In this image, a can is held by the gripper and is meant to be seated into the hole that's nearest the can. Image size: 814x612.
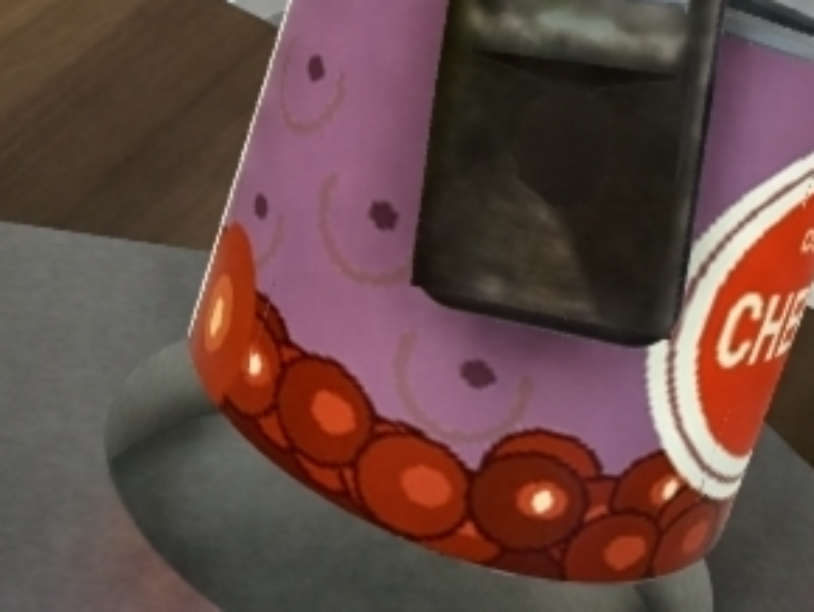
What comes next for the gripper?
Swing the can's tail end 2° left, pivoting on its leading end. Shift the can 1.3 mm left and 7.8 mm toward the camera. Then push it straight in.

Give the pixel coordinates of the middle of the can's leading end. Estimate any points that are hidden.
(452, 408)

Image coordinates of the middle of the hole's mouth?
(416, 479)

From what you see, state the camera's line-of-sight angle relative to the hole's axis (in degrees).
62°

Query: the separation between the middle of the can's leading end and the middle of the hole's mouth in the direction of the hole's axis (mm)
5.0 mm

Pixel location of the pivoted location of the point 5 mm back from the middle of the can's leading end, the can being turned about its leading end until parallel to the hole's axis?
(466, 366)

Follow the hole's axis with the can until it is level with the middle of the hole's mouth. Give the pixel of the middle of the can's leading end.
(438, 449)
